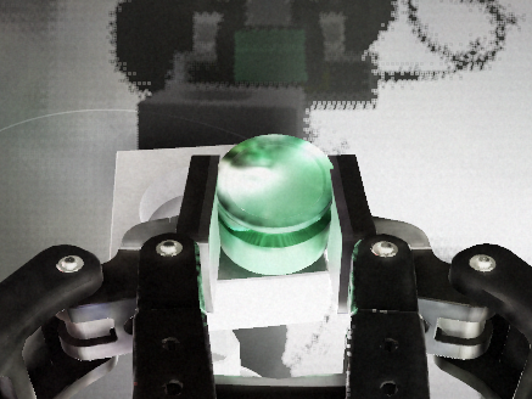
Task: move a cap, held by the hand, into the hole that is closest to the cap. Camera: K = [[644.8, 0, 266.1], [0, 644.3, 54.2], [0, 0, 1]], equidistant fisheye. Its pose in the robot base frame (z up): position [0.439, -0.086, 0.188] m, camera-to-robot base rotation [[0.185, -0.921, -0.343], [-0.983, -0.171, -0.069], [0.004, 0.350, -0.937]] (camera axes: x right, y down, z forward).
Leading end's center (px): (274, 226)
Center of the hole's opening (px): (195, 206)
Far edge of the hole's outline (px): (196, 165)
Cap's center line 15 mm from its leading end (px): (274, 190)
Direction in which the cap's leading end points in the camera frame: [0.01, 0.77, 0.63]
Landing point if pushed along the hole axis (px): (273, 236)
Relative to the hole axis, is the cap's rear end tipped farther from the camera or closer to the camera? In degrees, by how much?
Closer, 3°
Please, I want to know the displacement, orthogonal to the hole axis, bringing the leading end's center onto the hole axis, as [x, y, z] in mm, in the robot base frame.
[-1.0, 21.7, -9.8]
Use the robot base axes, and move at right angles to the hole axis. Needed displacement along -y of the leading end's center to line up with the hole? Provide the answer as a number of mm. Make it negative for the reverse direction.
-21.7
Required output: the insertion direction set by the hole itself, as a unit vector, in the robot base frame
[-0.95, -0.17, -0.27]
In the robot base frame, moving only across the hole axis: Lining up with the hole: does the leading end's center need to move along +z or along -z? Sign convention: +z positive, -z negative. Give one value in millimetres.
-9.8
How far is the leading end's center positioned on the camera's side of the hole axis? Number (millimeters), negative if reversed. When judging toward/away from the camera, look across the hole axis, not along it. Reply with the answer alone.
11.5
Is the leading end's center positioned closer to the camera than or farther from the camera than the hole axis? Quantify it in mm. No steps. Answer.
Closer, 11.5 mm
